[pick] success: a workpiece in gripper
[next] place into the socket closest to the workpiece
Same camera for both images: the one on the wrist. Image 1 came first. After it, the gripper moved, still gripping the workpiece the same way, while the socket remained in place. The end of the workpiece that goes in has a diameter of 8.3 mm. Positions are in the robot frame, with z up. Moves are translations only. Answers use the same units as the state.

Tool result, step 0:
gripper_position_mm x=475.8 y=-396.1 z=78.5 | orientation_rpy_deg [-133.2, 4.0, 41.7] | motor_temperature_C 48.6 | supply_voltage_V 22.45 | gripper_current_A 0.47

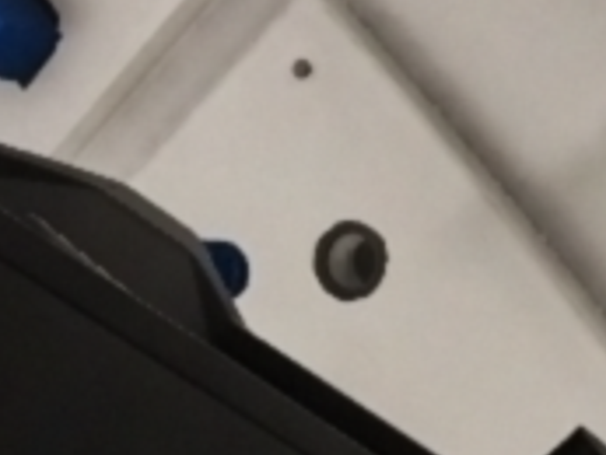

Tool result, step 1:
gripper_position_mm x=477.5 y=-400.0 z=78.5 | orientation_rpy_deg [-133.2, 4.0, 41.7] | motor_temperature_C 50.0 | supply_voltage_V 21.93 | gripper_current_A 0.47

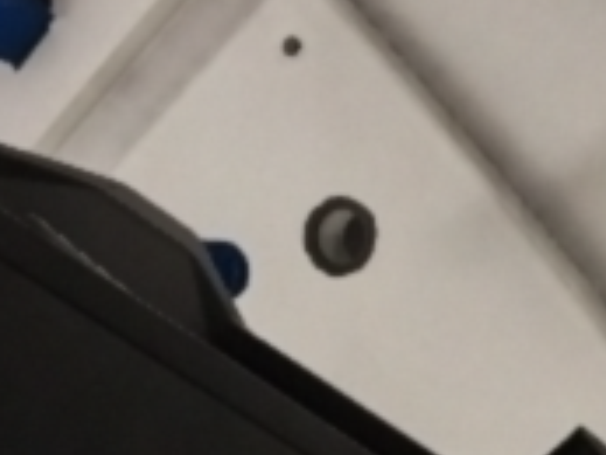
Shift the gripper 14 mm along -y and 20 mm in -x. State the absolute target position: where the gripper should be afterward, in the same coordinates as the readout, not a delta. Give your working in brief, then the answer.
Now at x=477.5 y=-400.0 z=78.5
Move by x=-20.0 y=-14.0 z=0.0
x: 477.5 - 20.0 = 457.5
y: -400.0 - 14.0 = -414.0
z: 78.5 + 0.0 = 78.5
So: x=457.5 y=-414.0 z=78.5

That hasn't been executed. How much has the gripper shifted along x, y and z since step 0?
x=1.7 y=-3.9 z=0.0
